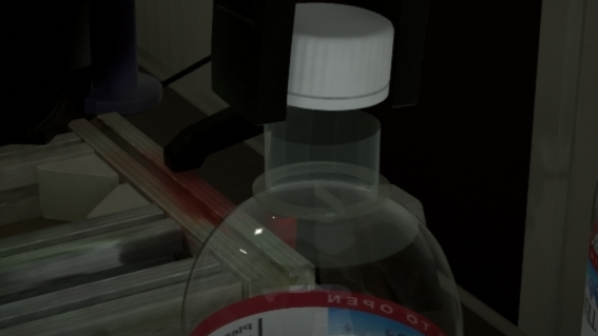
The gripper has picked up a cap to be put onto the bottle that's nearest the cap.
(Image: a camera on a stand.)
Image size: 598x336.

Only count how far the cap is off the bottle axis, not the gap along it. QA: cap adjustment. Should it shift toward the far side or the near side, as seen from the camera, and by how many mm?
Near side, 5 mm

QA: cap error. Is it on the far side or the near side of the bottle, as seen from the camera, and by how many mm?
Far side, 5 mm

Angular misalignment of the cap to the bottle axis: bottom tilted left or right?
left

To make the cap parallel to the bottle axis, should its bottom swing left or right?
right

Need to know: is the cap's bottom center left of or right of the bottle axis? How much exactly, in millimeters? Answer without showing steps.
0 mm

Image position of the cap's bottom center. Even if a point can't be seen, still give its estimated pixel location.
[321, 87]

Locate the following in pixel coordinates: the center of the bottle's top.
[321, 185]

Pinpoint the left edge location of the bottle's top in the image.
[251, 185]

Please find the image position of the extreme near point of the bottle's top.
[321, 213]

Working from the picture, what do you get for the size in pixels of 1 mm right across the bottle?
4.7

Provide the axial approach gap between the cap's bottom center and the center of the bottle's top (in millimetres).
21

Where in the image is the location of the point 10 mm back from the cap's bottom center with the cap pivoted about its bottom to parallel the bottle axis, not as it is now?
[321, 41]

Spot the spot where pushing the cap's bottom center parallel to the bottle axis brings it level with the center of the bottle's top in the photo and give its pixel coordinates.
[320, 177]

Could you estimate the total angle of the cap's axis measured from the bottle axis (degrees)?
4.2
